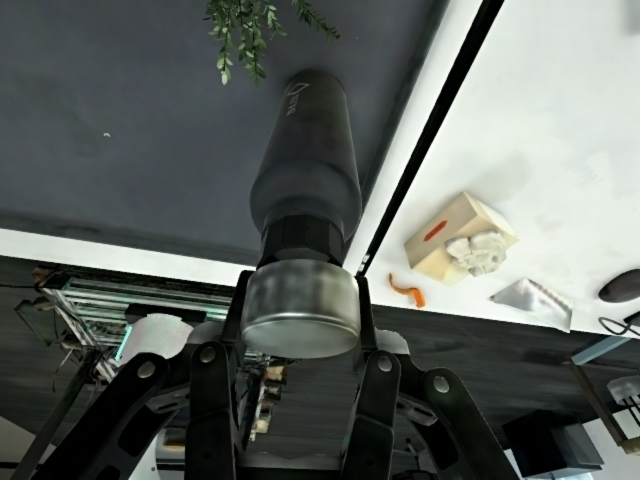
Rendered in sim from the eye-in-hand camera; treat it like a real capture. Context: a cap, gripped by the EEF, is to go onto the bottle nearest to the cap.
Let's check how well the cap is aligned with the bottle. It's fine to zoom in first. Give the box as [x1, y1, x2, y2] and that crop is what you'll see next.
[200, 170, 380, 350]
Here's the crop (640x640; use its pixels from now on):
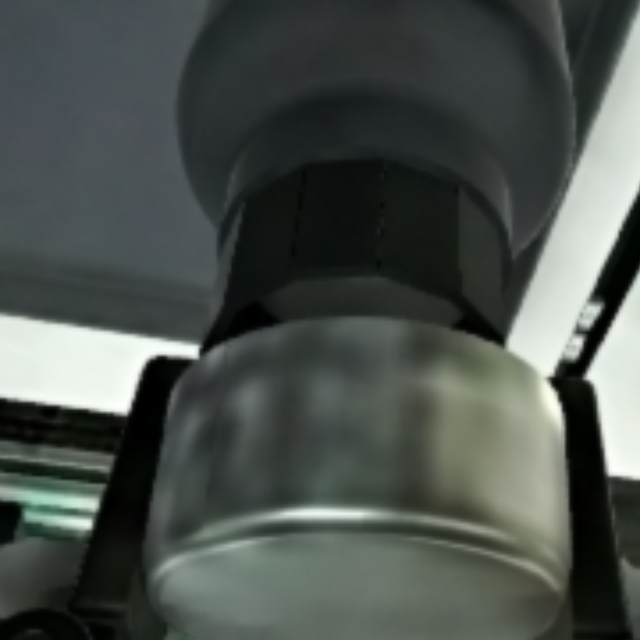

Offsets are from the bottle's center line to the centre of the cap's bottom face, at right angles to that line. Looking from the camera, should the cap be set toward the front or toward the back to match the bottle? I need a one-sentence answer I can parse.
It should be set toward the back.

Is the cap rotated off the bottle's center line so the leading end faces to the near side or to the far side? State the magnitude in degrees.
Near side, 9°

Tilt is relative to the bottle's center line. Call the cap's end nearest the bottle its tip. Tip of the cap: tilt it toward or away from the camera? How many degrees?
Away, 9°
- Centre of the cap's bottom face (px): (367, 424)
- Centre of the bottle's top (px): (355, 376)
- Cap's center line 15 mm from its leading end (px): (362, 536)
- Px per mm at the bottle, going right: 7.1
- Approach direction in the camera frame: [0.01, -0.68, 0.73]
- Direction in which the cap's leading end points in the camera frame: [0.00, -0.79, 0.62]
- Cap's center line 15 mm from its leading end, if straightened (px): (360, 527)
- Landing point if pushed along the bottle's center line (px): (371, 352)
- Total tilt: 9°
